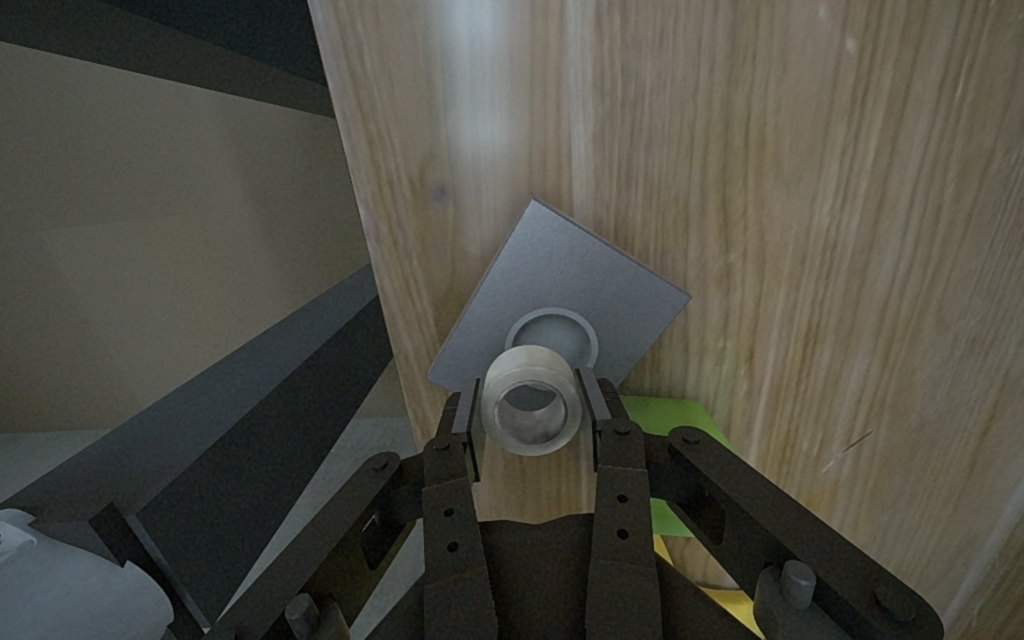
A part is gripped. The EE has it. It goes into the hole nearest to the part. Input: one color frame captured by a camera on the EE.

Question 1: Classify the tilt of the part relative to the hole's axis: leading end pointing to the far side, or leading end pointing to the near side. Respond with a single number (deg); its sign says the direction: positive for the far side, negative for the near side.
4
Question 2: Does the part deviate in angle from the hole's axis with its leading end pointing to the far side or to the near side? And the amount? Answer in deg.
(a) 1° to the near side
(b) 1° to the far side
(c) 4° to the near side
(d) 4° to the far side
d
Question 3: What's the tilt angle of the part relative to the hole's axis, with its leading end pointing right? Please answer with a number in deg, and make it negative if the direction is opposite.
-1
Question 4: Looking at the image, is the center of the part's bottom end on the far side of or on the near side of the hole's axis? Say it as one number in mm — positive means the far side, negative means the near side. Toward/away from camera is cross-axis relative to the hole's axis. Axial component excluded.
1.7
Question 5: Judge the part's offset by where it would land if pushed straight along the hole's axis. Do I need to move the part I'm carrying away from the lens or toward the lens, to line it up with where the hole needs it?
I need to move it toward the lens.
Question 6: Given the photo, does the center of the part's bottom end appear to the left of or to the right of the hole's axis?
Left
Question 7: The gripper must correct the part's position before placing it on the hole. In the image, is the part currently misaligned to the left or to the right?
To the left
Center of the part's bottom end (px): (529, 385)
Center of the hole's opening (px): (551, 351)
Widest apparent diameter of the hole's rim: 80 px
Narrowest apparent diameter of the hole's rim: 71 px
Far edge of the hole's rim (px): (553, 385)
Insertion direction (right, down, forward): [0.03, -0.39, 0.92]
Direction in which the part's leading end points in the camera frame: [0.02, -0.31, 0.95]
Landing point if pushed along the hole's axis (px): (528, 355)
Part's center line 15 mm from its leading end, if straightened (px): (530, 405)
